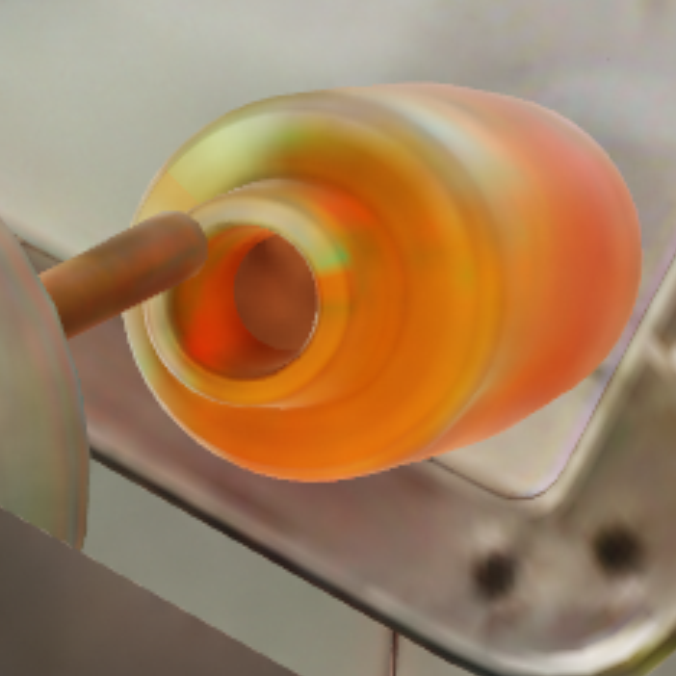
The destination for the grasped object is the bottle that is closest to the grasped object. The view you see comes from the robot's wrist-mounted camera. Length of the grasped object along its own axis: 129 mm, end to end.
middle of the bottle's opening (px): (242, 301)
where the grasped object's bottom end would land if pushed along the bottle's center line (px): (191, 244)
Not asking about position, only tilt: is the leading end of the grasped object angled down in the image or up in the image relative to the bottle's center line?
up
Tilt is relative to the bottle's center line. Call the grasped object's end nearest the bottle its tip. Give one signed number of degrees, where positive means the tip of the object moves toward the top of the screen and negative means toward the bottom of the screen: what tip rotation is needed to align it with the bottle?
-5
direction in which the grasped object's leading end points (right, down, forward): [0.31, -0.17, 0.93]
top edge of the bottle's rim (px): (231, 223)
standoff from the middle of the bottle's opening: 4.3 mm
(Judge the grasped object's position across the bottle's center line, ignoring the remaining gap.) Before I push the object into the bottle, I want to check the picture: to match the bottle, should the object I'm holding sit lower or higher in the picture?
lower
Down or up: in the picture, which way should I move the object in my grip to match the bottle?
down
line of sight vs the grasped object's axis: 17°
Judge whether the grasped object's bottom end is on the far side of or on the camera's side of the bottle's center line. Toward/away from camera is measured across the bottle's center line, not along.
far side
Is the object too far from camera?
Yes
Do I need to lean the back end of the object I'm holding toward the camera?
No.
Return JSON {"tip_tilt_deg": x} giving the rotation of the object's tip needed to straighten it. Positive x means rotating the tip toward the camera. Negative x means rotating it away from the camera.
{"tip_tilt_deg": 5}
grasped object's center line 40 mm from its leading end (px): (31, 306)
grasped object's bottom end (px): (175, 245)
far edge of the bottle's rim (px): (170, 310)
